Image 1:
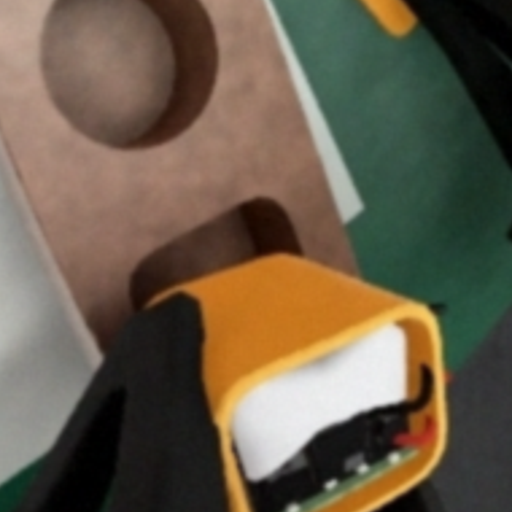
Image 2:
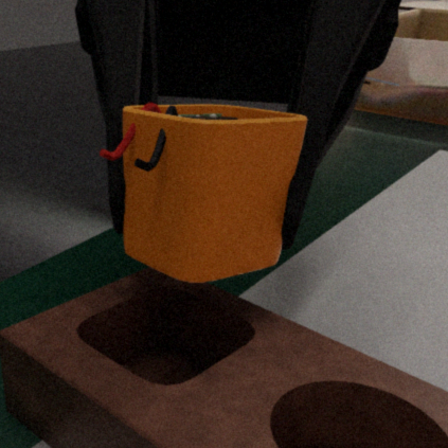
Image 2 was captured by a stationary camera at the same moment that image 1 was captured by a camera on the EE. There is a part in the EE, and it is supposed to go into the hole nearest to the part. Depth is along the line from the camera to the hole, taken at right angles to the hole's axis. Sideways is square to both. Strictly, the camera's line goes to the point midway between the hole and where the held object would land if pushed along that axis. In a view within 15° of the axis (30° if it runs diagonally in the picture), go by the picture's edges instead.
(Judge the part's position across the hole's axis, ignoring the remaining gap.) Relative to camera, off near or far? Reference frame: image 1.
Near
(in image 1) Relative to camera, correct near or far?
Far
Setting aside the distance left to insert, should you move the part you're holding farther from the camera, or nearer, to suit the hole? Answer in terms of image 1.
Farther
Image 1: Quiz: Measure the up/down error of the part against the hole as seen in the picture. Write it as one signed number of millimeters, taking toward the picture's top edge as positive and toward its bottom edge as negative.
-7 mm
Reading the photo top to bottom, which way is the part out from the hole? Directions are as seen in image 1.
Toward the bottom
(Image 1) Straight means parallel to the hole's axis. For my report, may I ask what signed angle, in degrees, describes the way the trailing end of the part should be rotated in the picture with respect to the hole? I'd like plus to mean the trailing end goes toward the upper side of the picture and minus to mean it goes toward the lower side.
+7.0°
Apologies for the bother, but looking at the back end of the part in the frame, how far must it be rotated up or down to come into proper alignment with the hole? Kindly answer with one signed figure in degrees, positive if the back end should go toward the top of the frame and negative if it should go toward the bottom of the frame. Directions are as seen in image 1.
+7.0°
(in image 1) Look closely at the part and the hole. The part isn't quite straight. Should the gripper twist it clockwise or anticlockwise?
anticlockwise
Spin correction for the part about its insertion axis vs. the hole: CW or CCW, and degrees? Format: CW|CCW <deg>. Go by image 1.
CCW 9.2
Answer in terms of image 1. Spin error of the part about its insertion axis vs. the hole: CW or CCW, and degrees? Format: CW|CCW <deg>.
CW 9.2
